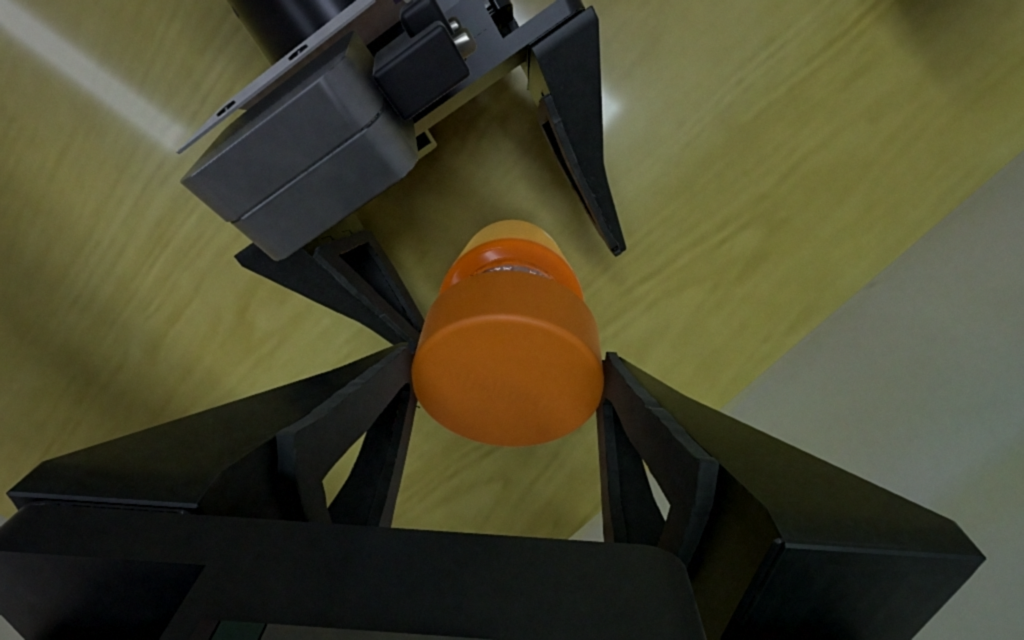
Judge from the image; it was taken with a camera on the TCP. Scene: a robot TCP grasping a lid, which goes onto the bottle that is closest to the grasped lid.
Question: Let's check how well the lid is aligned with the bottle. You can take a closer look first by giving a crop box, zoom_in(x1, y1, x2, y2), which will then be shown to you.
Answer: zoom_in(390, 170, 640, 420)
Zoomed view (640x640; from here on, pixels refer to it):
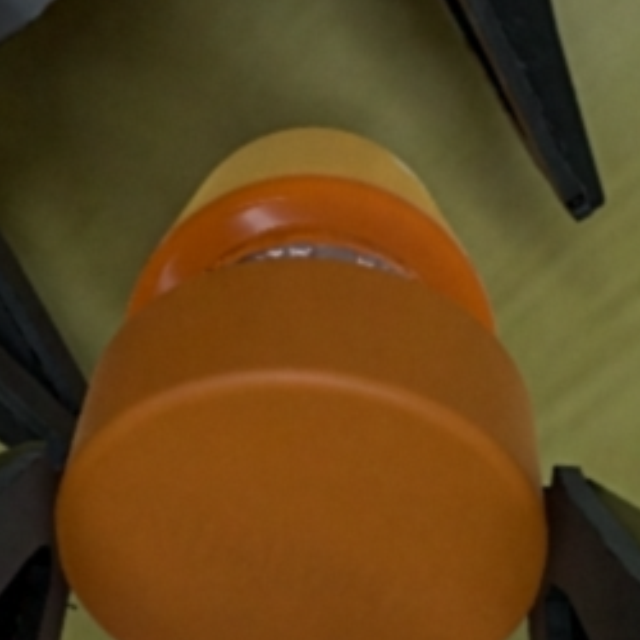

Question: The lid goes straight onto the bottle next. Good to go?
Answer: Not yet. Swing the lid's tail end 2° to the right and 23° nearer to the camera, pivoting on its leading end. Then guide it straight on.
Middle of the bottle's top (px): (306, 411)
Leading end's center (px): (308, 442)
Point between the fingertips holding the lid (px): (303, 503)
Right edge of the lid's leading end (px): (533, 455)
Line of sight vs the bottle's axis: 18°
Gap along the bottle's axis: 10.5 mm
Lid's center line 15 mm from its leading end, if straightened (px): (307, 493)
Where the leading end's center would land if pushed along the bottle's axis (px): (309, 413)
